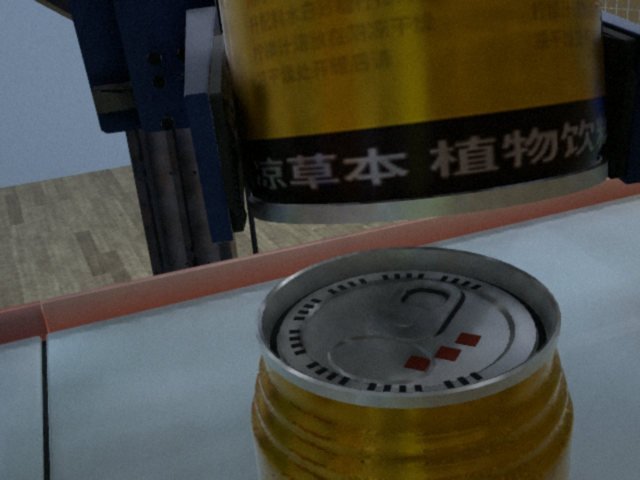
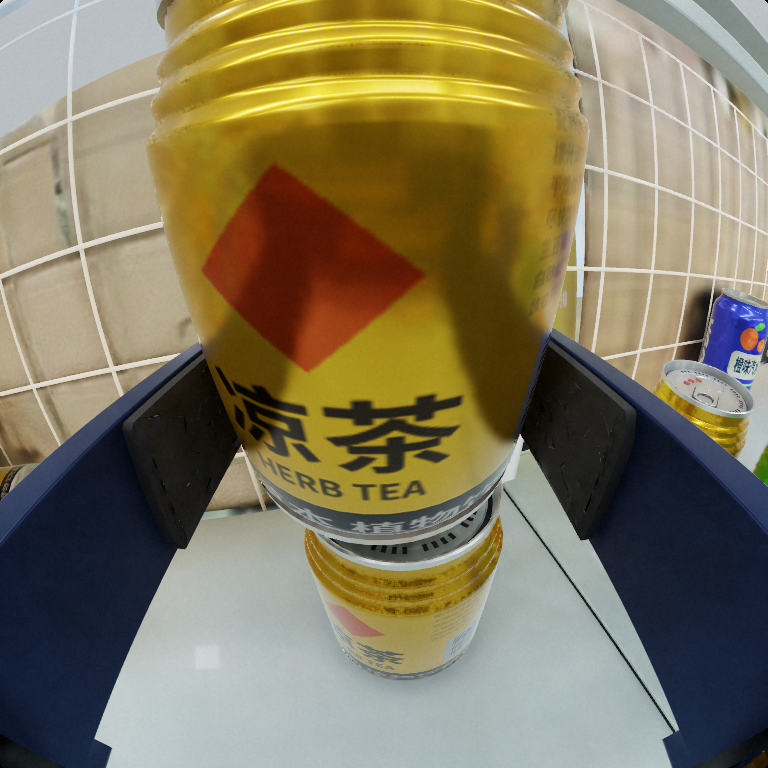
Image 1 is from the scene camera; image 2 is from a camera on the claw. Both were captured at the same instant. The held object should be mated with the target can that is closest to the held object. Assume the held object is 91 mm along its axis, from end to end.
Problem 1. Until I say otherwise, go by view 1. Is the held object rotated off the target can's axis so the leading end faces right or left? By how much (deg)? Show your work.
Leading end at [422, 190]
30 mm back along its center line: [405, 26]
If it were straight, that would be at [417, 25]
The difference has a component of 11.4 px left
At about 5.73 px/mm, that's 11.4 / 5.73 = 2.0 mm
Its back end leans asin(2.0 / 30) = 4° that way, so its leading end points right
Answer: right, 4°
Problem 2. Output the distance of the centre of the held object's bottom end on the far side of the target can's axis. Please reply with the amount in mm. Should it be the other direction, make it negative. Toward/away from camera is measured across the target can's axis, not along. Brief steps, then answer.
View 1: leading end at [422, 190], target can at [403, 306]
View 2: leading end at [380, 424], target can at [402, 481]
Let g be the gap along the axis, d the offset away from view 1's camera, and s the offset to the right in view 1
s ≈ 4.4 mm
In view 1 it looks 21.5 mm out along the axis: 0.88 g + 0.48 d - 0.01 s = 21.5
In view 2 it looks 14.3 mm out along the axis: 0.73 g - 0.68 d + 0.12 s = 14.3
Solving: g = 22.4 mm, d = 3.8 mm
Answer: 3.8
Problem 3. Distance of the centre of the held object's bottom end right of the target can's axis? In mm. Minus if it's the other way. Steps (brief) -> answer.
Leading end at [422, 190], target can at [403, 306]
Gap along the axis ≈ 22.5 mm
Pushed straight on, it lands at [425, 296]
Its miss has a component of 22.1 px right
Scale that way ≈ 5.08 px/mm
Offset = 22.1 / 5.08 = 4.4 mm
Answer: 4.4
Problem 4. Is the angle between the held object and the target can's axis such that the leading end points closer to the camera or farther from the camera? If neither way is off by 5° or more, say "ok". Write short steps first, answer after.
If it were straight, the held object would be seen about 71° from end-on
It's seen about 83° from end-on
Its back end leans 83 - 71 = 12° farther from the camera, so its leading end points closer to the camera
Answer: closer
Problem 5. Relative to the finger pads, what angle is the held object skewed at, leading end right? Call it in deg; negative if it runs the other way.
0
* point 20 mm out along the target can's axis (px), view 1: [399, 211]
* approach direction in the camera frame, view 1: [0.08, 0.92, 0.39]
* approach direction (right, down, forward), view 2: [0.05, 0.88, 0.47]
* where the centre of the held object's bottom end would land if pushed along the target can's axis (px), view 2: [384, 489]
